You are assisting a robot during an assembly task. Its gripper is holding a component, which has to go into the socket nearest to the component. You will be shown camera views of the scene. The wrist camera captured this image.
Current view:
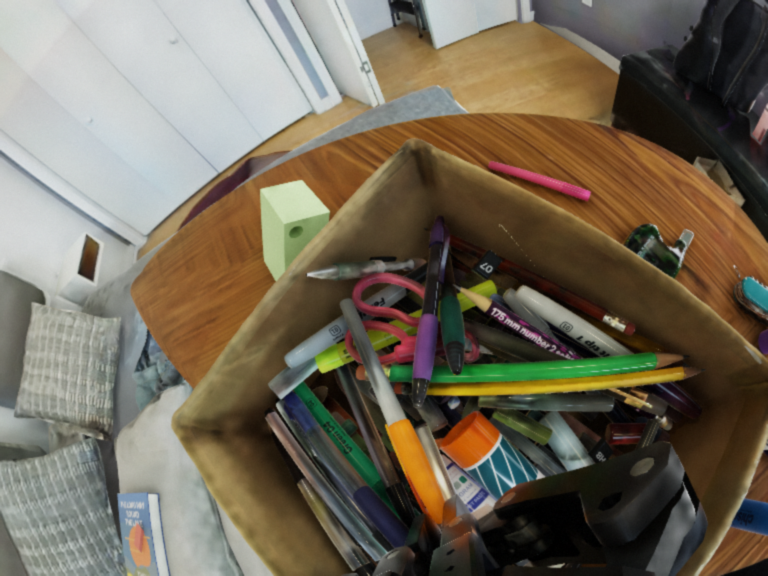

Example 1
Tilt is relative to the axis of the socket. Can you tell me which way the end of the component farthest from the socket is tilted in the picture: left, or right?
Left

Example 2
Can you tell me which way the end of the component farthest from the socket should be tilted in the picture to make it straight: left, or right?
Right

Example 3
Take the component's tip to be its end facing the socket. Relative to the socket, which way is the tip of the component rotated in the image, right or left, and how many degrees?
Right, 12 degrees

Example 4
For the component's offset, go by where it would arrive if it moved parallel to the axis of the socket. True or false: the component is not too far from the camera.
False

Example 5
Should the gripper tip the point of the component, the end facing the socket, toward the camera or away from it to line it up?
Toward the camera

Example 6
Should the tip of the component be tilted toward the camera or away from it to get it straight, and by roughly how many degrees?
Toward the camera, 5°
